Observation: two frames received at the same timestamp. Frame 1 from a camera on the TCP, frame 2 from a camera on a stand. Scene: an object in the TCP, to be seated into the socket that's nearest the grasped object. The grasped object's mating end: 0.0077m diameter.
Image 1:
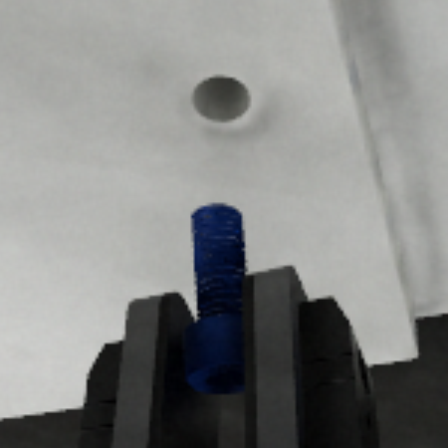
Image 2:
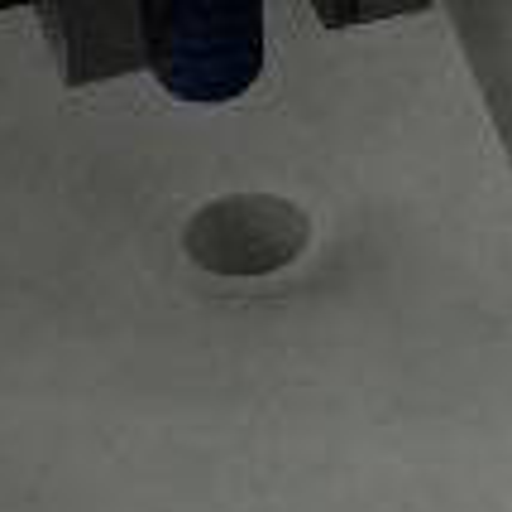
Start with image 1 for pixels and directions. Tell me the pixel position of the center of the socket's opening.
[221, 100]
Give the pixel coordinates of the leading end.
[216, 215]
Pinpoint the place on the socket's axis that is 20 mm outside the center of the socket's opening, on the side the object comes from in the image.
[217, 188]
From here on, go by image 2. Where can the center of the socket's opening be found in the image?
[246, 232]
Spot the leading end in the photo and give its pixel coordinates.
[208, 58]
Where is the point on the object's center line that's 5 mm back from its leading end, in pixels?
[205, 15]
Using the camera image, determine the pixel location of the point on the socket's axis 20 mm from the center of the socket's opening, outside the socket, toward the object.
[214, 11]
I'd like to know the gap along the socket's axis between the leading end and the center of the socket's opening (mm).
20.2 mm
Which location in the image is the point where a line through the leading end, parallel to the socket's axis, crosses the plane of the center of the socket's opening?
[241, 281]
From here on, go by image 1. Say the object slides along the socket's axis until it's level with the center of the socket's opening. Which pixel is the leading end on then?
[220, 126]
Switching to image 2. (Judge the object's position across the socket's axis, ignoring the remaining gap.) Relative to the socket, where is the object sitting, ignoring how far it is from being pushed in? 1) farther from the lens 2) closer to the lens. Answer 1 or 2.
2
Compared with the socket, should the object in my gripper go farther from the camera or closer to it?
It should go farther from the camera.
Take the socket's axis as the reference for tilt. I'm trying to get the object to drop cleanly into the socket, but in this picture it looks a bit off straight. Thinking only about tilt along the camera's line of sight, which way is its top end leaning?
Toward the camera
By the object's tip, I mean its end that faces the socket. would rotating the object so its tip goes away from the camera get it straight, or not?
no
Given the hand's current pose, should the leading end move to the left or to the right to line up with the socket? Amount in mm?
right, 0.9 mm
